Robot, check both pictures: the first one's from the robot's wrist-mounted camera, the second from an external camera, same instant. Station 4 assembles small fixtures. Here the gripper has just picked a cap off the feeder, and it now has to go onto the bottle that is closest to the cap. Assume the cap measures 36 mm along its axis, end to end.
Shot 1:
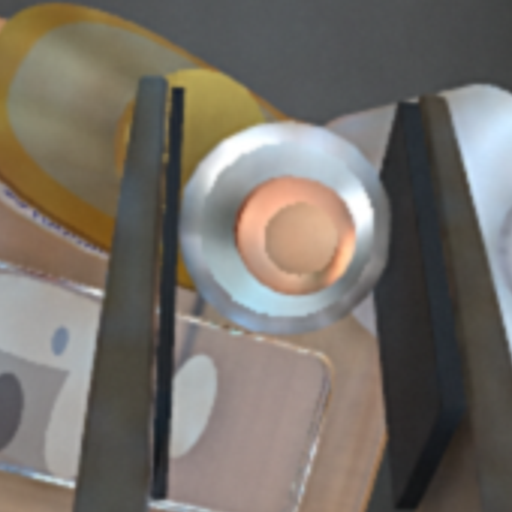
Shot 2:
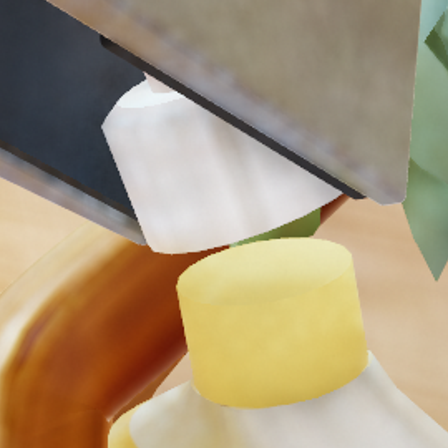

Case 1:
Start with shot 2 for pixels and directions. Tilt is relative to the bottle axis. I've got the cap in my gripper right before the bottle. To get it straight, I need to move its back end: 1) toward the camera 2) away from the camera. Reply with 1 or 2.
1
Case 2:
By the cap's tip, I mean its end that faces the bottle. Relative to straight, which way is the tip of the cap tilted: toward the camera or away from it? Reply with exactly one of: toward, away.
toward
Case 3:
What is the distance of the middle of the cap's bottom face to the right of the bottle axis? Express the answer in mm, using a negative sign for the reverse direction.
0.8
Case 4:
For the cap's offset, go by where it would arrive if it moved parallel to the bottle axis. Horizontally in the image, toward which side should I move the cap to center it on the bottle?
The left.
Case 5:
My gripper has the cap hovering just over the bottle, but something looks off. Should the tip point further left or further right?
Further left.
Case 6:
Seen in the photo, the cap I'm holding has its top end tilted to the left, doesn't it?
Yes
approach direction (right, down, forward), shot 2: [0.18, 0.96, 0.22]
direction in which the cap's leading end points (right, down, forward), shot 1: [-0.09, -0.09, 0.99]
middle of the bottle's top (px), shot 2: [263, 270]
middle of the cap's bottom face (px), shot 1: [276, 222]
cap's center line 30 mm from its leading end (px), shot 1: [295, 235]
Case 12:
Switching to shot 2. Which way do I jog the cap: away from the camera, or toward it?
away
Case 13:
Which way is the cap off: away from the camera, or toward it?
toward
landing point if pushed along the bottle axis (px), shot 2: [277, 311]
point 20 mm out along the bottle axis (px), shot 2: [240, 136]
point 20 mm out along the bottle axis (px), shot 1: [225, 134]
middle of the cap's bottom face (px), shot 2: [257, 202]
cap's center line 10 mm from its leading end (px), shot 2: [231, 133]
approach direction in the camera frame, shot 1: [-0.28, -0.05, 0.96]
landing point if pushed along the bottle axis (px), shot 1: [251, 220]
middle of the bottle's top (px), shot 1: [197, 141]
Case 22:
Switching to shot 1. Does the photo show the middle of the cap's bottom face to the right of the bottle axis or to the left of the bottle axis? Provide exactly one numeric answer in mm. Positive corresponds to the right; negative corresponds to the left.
9.4
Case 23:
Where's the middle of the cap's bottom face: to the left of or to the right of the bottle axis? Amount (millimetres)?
right, 9.4 mm
